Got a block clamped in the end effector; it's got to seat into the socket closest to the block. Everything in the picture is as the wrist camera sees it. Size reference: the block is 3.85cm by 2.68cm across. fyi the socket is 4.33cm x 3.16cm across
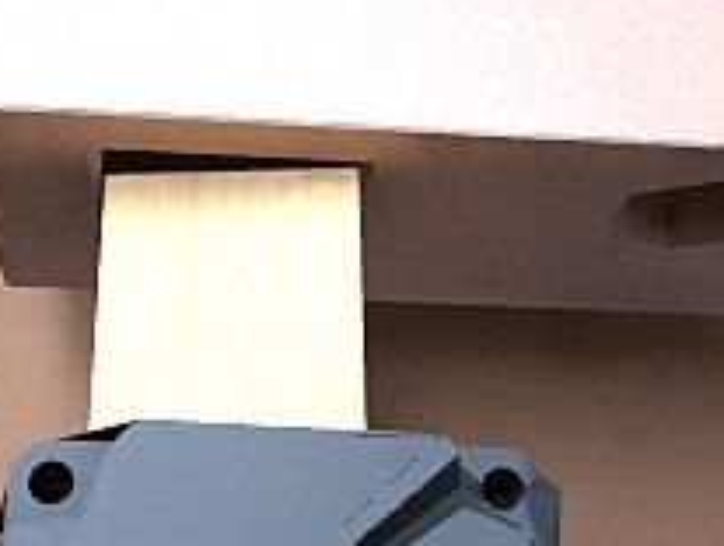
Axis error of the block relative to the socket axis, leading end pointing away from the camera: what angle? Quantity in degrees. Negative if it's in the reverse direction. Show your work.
If it were straight, the block would be seen about 69° from end-on
It's seen about 59° from end-on
Its rear end leans 69 - 59 = 10° towards the camera, so its leading end points away from the camera
=> 10
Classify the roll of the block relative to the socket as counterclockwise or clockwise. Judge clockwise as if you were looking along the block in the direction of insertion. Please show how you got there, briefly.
Across its leading end, its midline runs from [118, 217] to [359, 211]
Matched to the socket, that would run from [117, 209] to [359, 219]
So it's rolled about 7° counterclockwise
=> Counterclockwise
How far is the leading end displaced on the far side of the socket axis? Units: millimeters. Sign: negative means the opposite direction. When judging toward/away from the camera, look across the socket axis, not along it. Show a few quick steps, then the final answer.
Leading end at [239, 214], socket at [228, 194]
Gap along the axis ≈ 3.4 mm
Pushed straight in, it lands at [239, 194]
Its miss has a component of 0.4 px towards the camera
Scale that way ≈ 2.36 px/mm
Offset = 0.4 / 2.36 = 0.2 mm
=> -0.2
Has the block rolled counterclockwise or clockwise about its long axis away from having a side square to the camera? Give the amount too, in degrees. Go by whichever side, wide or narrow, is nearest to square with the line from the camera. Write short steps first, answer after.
Across its leading end, its midline runs from [118, 217] to [359, 211]
Square to the camera, that would run from [117, 212] to [359, 217]
So it's rolled about 5° counterclockwise
=> 5 deg counterclockwise
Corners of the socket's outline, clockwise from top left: [86, 147], [375, 162], [352, 235], [96, 223]
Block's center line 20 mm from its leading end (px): [237, 327]
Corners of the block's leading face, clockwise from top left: [104, 173], [358, 166], [361, 252], [131, 258]
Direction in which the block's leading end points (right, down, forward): [-0.03, -0.89, 0.46]
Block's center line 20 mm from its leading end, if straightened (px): [235, 334]
